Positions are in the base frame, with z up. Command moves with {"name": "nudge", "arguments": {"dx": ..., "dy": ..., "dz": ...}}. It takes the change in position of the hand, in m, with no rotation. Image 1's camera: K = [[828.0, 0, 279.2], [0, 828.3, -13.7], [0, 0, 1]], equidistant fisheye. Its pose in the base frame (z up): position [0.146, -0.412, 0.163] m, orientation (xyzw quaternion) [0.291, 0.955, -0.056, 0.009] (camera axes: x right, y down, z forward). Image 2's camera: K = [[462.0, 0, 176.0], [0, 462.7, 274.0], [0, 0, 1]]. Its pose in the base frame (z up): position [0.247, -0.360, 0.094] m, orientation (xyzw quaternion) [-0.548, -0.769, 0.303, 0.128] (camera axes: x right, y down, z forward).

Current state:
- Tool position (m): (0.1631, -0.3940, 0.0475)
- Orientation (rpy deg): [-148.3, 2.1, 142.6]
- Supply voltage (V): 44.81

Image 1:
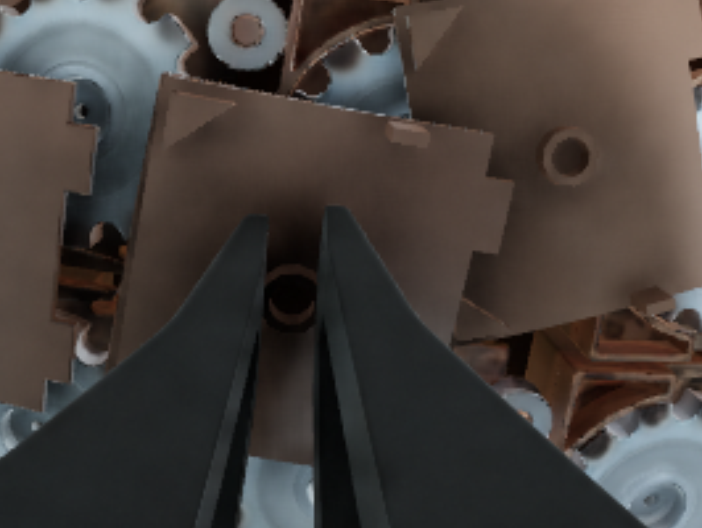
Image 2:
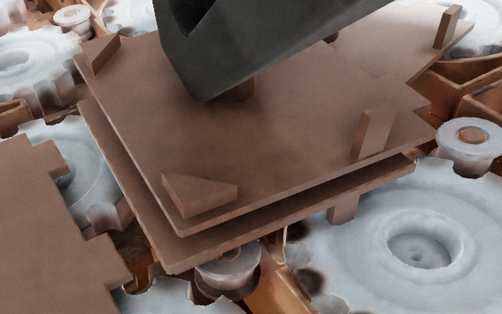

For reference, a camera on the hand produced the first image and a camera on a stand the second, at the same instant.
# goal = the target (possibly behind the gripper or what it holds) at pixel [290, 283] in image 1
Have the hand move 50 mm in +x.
{"name": "nudge", "arguments": {"dx": 0.0500, "dy": 0.0000, "dz": 0.0000}}
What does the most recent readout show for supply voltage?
44.81 V
